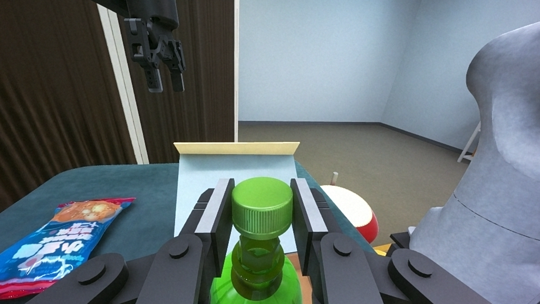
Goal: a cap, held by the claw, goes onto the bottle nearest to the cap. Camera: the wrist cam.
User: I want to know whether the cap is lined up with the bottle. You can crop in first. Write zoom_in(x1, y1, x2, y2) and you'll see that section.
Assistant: zoom_in(160, 144, 320, 304)
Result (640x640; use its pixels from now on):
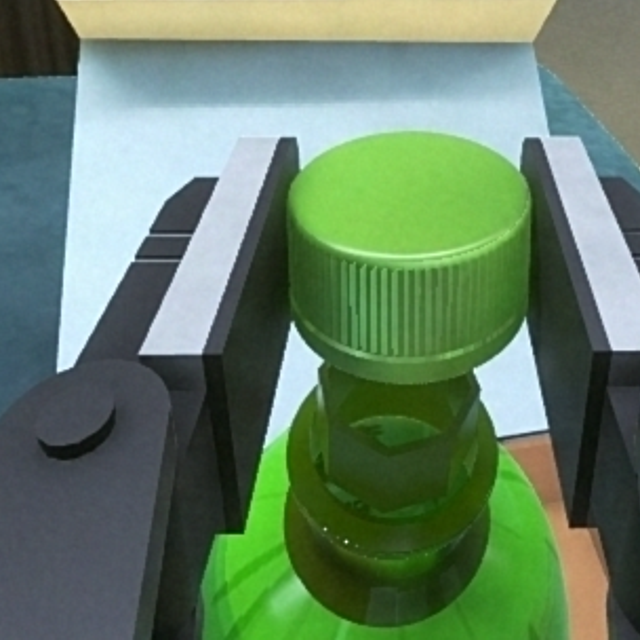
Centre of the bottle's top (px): (399, 379)
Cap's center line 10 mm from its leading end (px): (409, 224)
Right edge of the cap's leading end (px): (527, 293)
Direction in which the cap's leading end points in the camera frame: [-0.01, 0.94, 0.34]
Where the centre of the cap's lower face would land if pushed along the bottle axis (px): (398, 420)
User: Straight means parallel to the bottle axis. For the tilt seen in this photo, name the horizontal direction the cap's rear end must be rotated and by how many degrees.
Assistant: Right, 4°
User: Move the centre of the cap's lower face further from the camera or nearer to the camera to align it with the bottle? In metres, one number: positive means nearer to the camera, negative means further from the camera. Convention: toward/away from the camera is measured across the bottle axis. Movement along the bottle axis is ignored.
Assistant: -0.0068
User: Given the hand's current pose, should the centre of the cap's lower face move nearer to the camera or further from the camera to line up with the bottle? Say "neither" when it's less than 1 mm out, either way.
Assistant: Further
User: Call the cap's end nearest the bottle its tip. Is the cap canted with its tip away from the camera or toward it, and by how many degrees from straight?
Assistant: Tip toward the camera, 5°
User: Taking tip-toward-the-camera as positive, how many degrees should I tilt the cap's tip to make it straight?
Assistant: -5 degrees
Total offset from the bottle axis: 0.0068 m
